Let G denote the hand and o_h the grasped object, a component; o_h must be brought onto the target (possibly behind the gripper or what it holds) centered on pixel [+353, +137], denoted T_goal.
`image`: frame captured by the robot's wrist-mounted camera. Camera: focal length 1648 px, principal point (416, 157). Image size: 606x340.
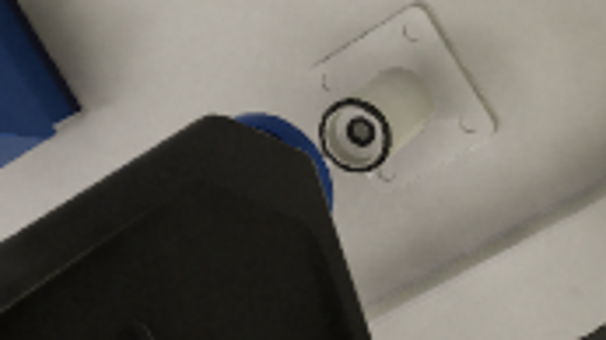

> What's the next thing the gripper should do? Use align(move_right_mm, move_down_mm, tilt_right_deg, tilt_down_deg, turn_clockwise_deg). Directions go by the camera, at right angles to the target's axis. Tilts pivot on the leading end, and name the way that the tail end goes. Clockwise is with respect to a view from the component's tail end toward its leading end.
align(0.9, 1.2, 5, -2, 0)
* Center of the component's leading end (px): (268, 182)
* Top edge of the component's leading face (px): (264, 110)
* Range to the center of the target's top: 17.9 cm
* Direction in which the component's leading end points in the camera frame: [0.40, -0.31, 0.86]
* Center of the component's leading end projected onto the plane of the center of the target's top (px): (345, 125)
